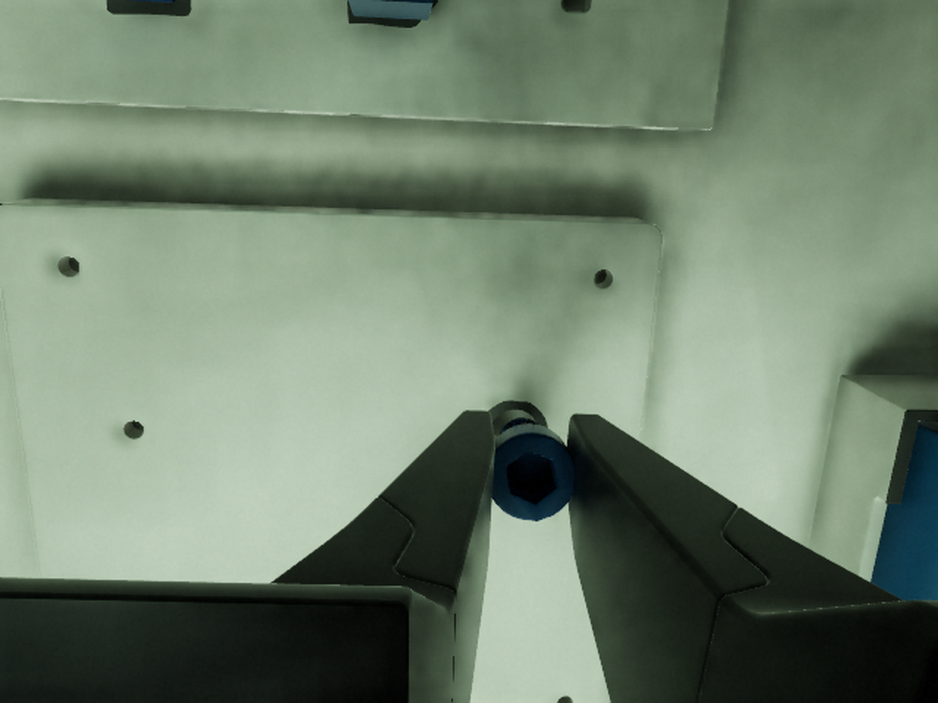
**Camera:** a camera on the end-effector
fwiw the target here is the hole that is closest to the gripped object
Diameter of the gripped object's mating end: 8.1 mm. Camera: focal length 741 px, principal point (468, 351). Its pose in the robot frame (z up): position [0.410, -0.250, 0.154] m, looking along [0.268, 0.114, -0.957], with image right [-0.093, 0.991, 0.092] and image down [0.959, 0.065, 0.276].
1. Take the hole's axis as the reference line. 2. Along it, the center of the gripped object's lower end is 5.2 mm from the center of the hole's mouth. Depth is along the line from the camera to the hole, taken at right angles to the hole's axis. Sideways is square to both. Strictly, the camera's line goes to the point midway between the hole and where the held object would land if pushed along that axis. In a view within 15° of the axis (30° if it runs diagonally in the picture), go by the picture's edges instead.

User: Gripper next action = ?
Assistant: Tilt the gripped object's back end 14° further from the camera, pivoting on its leading end. Move the gripped object 1 mm to the left. Then slide it straight in.

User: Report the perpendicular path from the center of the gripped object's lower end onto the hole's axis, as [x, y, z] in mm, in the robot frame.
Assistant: [0.8, -0.5, 0.0]

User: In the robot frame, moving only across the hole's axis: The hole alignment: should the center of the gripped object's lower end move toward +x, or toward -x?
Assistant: +x
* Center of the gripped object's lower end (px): (521, 439)
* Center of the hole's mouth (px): (513, 432)
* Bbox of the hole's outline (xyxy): [489, 409, 537, 455]
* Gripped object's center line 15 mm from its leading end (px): (526, 457)
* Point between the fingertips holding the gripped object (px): (520, 445)
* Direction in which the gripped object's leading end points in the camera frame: [0.02, -0.07, 1.00]
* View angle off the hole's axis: 24°
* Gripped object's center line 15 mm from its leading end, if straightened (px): (536, 476)
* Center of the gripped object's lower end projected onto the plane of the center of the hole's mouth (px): (517, 428)
